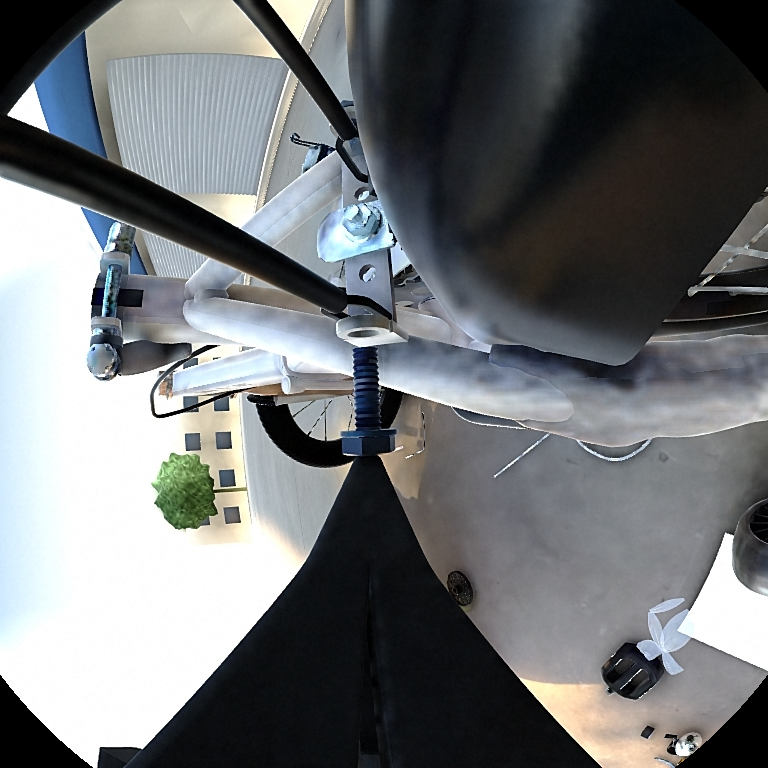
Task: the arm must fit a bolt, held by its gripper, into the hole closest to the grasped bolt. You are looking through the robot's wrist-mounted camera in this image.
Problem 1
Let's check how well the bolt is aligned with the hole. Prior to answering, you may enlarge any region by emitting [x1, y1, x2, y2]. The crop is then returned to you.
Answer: [270, 290, 480, 500]
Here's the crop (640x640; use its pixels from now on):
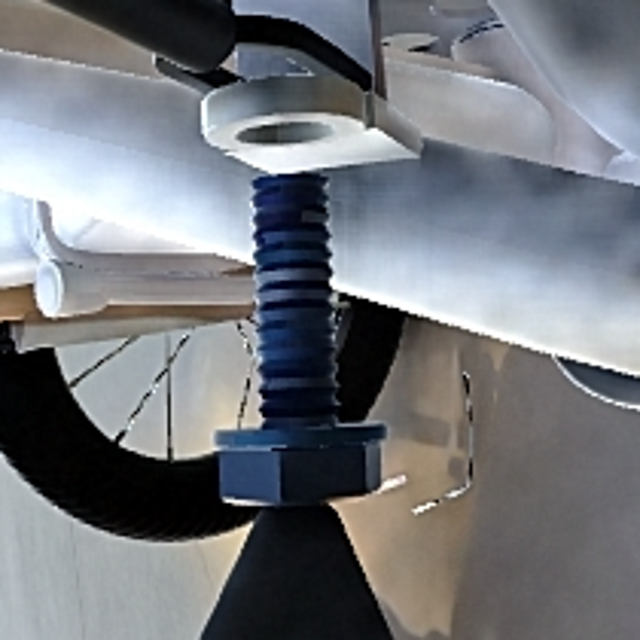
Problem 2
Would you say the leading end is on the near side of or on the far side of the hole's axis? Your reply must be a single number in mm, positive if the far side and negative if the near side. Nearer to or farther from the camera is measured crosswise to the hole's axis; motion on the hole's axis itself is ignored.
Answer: -3.2
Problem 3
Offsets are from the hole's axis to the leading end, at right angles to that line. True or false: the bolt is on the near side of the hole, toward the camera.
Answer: True
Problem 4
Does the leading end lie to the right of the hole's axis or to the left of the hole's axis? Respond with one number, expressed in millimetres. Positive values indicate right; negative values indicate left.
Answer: 0.1
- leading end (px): (289, 182)
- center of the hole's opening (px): (285, 133)
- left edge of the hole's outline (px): (236, 136)
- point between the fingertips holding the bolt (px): (292, 557)
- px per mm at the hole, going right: 13.5
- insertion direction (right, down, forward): [-0.06, -0.99, 0.09]
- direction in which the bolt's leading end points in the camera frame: [-0.05, -0.99, 0.12]
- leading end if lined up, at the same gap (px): (288, 191)
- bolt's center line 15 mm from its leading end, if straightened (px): (301, 397)
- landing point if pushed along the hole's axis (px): (286, 122)
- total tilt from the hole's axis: 2°
